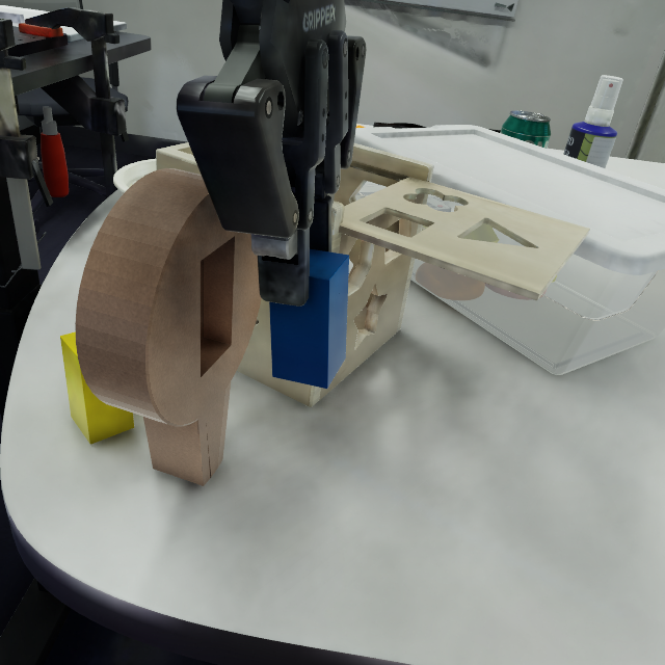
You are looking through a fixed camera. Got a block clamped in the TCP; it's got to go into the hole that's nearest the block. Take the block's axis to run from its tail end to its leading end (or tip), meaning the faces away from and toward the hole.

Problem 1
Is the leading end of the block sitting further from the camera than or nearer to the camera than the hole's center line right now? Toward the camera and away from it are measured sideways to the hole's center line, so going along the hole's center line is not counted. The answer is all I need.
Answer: Further
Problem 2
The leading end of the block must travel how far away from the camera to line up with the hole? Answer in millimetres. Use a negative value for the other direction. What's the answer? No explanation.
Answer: -12
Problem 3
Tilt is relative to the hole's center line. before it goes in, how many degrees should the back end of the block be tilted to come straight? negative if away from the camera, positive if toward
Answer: -4°
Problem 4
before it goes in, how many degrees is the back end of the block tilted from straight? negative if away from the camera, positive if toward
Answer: +4°
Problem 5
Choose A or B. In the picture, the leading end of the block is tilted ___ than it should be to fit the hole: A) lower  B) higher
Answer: A
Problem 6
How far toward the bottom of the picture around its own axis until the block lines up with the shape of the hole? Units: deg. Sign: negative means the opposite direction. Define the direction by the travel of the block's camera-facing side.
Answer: -1
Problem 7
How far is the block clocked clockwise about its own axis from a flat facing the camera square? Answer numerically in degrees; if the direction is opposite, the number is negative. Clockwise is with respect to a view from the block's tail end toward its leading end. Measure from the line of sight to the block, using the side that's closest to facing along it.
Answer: -31
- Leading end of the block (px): (282, 312)
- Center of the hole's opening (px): (217, 307)
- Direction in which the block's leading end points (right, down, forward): [-0.95, -0.18, 0.27]
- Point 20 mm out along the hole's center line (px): (255, 317)
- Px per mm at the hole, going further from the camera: 0.8
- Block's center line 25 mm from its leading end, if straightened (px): (330, 325)
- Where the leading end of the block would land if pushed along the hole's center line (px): (229, 298)
